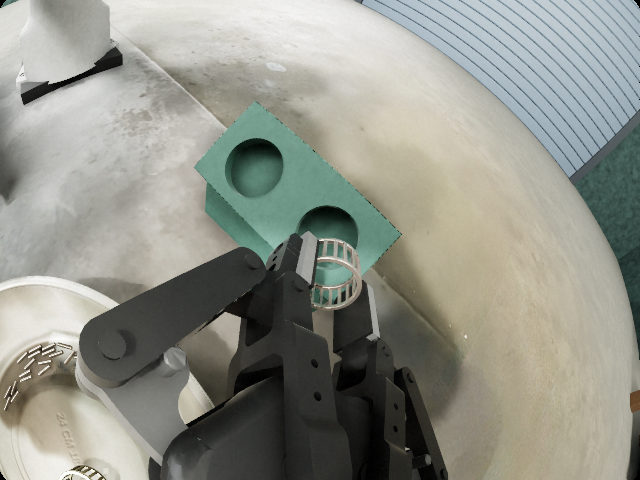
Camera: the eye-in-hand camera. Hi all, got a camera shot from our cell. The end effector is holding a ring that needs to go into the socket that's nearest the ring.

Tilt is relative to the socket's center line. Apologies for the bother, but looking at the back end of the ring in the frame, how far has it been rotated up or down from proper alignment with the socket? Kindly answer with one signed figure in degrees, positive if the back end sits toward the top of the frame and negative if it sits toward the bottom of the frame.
-29°
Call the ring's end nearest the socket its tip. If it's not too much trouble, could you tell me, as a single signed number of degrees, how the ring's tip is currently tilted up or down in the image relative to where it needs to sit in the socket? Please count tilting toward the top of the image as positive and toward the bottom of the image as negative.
+29°
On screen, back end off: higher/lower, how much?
Lower, 29°
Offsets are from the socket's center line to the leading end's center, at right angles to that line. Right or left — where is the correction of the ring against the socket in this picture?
Left
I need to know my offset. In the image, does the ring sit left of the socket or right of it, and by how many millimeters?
Right of it, 1.3 mm
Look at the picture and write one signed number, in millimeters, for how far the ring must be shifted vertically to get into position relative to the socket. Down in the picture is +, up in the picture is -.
-13.5 mm
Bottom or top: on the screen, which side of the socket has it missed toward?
bottom
